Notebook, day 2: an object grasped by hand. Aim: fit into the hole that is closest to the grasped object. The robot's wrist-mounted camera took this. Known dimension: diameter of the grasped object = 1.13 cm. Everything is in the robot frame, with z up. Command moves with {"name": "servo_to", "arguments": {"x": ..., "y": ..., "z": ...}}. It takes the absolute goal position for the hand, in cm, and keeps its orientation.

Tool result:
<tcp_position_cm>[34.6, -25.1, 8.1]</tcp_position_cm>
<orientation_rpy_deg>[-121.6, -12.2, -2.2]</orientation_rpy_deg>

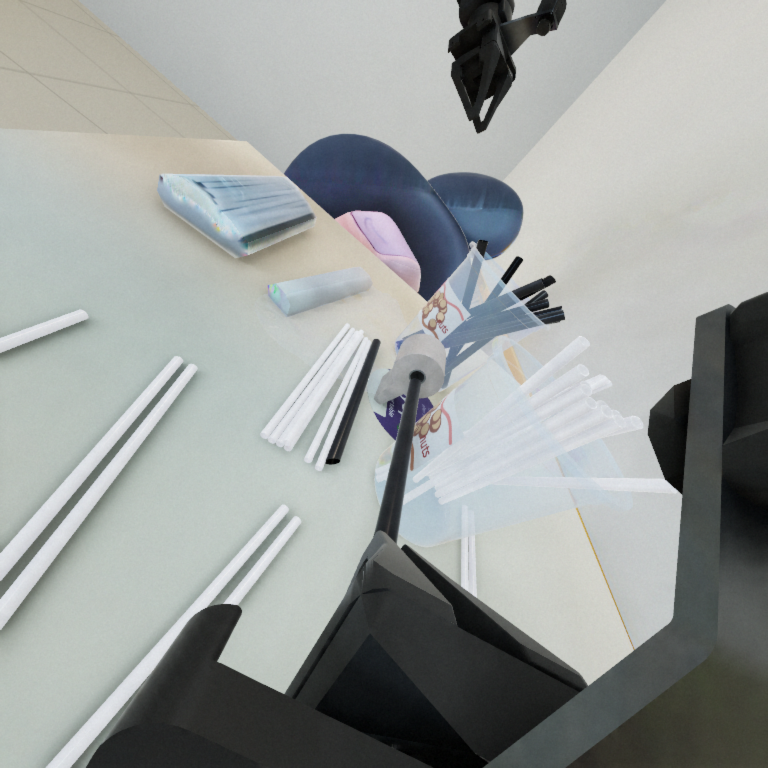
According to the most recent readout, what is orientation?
[-121.6, -12.2, -2.2]
